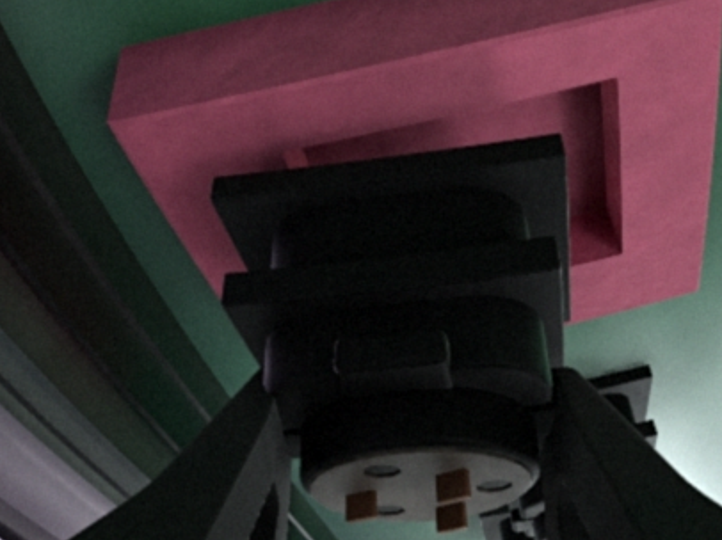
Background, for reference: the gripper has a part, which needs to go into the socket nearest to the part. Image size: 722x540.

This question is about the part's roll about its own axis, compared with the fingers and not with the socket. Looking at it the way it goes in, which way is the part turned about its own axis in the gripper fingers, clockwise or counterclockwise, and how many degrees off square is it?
9° counterclockwise
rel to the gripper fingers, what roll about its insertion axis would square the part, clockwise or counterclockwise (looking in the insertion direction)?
clockwise
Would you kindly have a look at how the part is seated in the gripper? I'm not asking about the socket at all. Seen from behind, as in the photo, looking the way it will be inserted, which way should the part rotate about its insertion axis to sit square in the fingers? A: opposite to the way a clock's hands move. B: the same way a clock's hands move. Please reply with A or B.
B
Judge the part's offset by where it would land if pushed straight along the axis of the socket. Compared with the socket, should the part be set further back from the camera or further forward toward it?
Further back
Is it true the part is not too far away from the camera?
Yes
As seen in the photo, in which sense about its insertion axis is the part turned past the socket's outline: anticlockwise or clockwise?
clockwise
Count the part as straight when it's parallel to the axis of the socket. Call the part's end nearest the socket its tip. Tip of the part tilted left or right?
Right
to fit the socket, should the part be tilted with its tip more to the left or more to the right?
left
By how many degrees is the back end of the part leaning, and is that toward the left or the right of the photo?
4°, toward the left.
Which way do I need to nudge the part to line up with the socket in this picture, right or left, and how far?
Right, 10.0 mm
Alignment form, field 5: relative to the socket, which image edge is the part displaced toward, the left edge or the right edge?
Left edge
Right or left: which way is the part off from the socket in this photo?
It's off to the left.
